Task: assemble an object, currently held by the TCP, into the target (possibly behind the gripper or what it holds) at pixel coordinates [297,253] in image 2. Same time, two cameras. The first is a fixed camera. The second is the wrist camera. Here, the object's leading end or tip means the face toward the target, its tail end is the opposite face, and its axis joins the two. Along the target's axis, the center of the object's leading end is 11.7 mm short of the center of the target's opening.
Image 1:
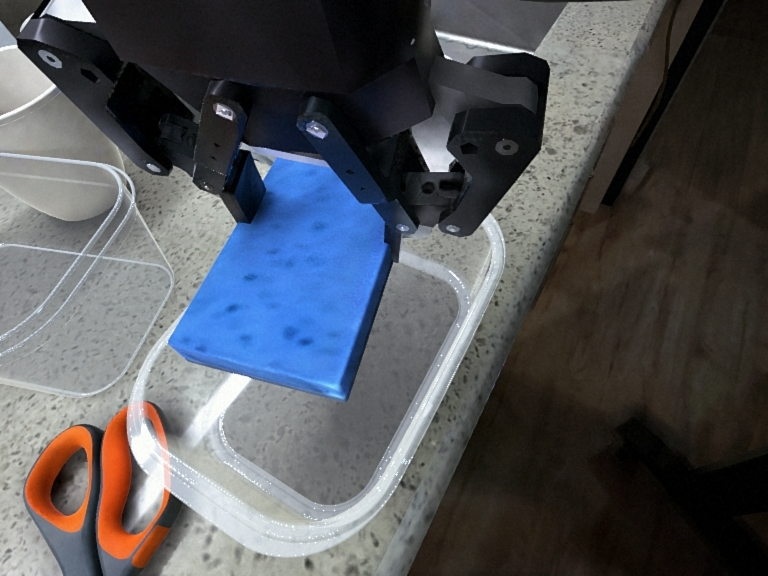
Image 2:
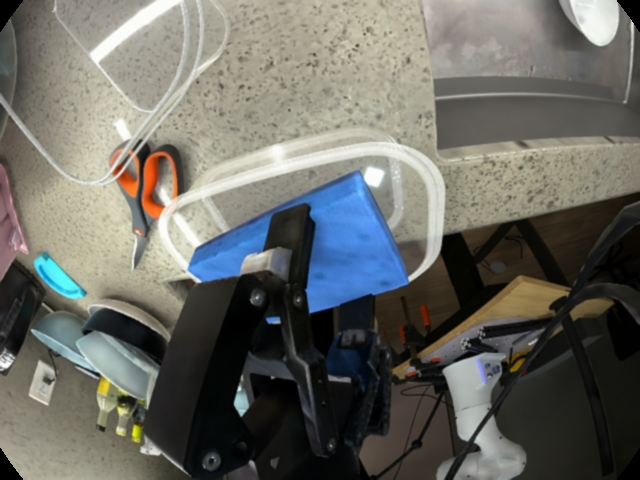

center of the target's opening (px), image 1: (332, 305)
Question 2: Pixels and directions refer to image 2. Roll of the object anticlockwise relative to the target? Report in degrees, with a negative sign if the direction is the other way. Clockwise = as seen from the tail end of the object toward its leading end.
14
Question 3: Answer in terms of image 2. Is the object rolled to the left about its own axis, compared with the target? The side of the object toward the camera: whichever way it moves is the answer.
yes
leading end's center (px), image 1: (311, 274)
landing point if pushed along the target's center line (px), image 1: (316, 287)
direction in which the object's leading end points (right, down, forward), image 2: [0.00, -0.71, 0.70]
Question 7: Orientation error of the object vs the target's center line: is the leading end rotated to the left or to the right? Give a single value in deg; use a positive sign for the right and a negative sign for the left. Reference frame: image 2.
0
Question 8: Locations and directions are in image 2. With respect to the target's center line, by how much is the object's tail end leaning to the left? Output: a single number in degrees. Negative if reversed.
0
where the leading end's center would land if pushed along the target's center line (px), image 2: (299, 239)
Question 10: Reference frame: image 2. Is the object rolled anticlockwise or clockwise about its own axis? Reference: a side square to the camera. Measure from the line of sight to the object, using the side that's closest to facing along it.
anticlockwise
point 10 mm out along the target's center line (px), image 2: (297, 265)
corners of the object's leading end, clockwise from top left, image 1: (286, 182), (413, 202), (347, 404), (187, 362)
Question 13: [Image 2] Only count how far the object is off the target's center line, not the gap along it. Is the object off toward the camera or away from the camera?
toward the camera
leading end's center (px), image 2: (298, 253)
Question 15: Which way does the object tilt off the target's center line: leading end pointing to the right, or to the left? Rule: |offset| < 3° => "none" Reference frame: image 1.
none
